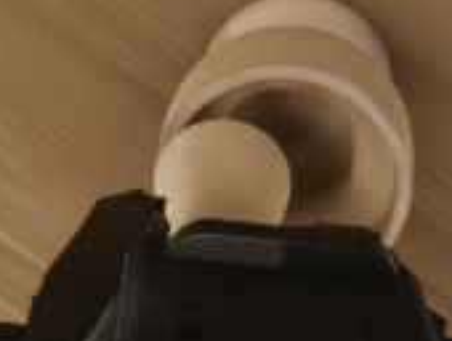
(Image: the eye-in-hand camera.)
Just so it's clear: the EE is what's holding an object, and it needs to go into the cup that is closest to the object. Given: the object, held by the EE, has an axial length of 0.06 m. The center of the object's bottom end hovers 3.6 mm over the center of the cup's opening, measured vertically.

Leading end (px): (222, 183)
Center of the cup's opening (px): (280, 186)
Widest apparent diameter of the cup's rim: 231 px
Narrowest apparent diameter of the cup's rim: 208 px
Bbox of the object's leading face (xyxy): [154, 118, 290, 245]
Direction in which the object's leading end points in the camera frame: [0.07, -0.35, 0.93]
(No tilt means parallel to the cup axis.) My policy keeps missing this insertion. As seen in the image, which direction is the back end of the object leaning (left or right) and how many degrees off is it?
Right, 5 degrees
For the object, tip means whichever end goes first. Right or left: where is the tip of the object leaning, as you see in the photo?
left
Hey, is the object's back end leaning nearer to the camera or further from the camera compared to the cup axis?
Nearer
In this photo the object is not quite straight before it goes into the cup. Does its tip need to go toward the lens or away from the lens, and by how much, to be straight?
Toward the lens, 4°
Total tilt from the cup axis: 6°
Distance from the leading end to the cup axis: 10.7 mm
